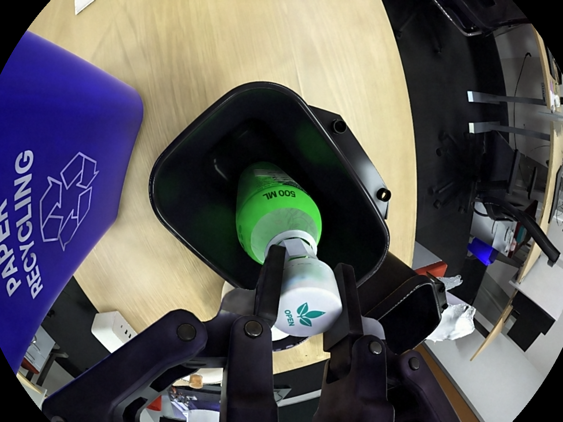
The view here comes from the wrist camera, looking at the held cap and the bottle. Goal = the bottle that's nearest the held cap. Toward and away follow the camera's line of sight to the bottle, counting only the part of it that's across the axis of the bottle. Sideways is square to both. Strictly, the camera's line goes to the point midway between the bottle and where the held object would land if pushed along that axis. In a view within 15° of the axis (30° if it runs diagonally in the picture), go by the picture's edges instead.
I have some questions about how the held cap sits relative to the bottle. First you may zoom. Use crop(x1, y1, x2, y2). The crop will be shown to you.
crop(220, 210, 330, 320)
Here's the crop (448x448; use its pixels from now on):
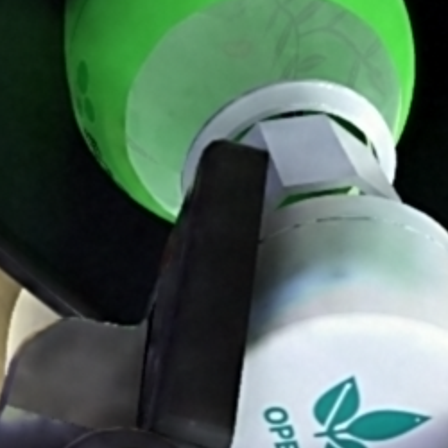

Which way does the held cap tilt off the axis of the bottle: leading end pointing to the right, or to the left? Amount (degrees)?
right, 11 degrees

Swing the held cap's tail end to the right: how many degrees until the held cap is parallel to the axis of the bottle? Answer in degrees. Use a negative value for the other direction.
11

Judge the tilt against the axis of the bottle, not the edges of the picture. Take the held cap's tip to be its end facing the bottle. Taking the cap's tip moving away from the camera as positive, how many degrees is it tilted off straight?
4°

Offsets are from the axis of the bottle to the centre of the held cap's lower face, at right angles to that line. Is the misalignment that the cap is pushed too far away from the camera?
No

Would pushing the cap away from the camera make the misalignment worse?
No

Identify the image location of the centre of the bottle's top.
(322, 255)

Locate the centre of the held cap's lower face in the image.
(340, 299)

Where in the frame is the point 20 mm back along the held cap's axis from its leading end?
(350, 425)

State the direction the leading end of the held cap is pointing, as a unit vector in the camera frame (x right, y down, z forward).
[0.03, -0.34, 0.94]

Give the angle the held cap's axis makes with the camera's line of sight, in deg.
39 degrees

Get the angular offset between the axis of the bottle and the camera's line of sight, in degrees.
39 degrees

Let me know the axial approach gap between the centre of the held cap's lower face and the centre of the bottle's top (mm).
12 mm

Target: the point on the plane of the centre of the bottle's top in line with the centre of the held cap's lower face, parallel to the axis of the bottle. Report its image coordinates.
(314, 239)

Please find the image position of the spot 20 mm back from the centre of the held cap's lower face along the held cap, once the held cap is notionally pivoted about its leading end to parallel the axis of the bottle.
(392, 422)

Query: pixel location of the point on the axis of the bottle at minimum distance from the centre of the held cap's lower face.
(347, 315)
